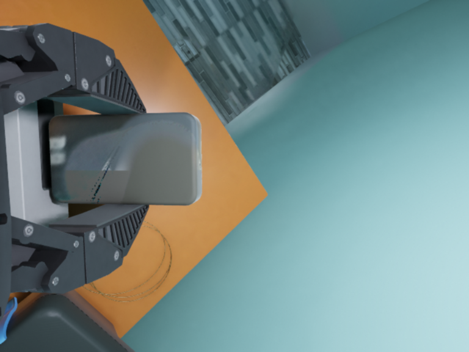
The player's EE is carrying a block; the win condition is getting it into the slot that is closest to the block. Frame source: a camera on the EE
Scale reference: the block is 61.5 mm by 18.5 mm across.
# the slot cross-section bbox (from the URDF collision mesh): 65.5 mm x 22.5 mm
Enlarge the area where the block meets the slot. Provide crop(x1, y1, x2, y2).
crop(0, 10, 290, 300)
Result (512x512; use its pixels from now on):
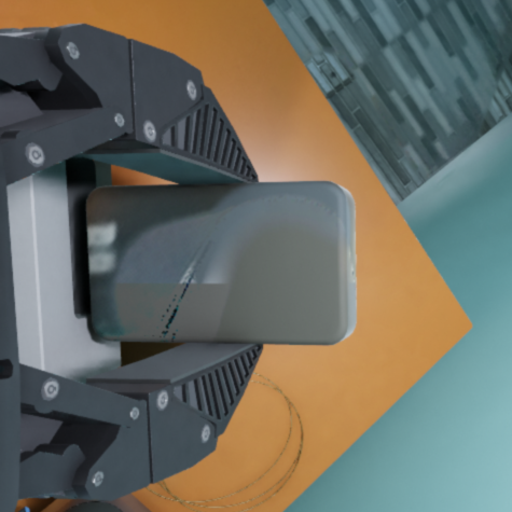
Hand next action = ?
Tilt the block's tail end 16 degrees away from the viewer, pivoting on its leading end. Move the block 11 mm toward the top of the picture. Then guide it straight in.
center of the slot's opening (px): (85, 236)
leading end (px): (103, 264)
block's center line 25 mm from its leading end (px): (159, 264)
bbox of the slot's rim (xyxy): [64, 147, 103, 319]
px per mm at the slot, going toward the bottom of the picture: 2.5
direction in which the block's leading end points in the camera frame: [-0.99, -0.01, 0.13]
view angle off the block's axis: 50 degrees
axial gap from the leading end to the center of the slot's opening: 5 mm
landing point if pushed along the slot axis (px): (88, 264)
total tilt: 16 degrees
